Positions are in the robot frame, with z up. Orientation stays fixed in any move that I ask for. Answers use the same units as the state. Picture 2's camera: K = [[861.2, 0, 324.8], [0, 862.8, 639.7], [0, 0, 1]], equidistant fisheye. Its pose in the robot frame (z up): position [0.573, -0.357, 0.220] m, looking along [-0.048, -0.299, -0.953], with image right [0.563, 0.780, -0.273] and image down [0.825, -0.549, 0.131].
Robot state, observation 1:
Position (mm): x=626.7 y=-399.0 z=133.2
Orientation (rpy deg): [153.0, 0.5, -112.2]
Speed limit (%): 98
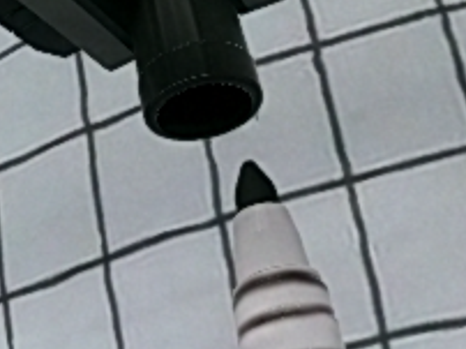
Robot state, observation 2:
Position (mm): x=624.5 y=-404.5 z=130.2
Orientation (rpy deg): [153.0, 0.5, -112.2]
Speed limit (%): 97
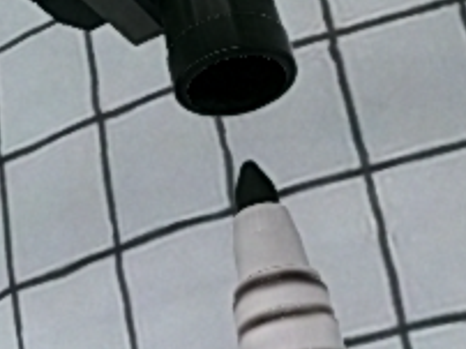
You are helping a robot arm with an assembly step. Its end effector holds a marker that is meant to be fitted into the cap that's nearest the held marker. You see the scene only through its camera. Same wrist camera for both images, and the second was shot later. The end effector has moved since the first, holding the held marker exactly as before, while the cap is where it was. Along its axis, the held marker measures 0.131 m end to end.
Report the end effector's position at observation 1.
x=626.7 y=-399.0 z=133.2
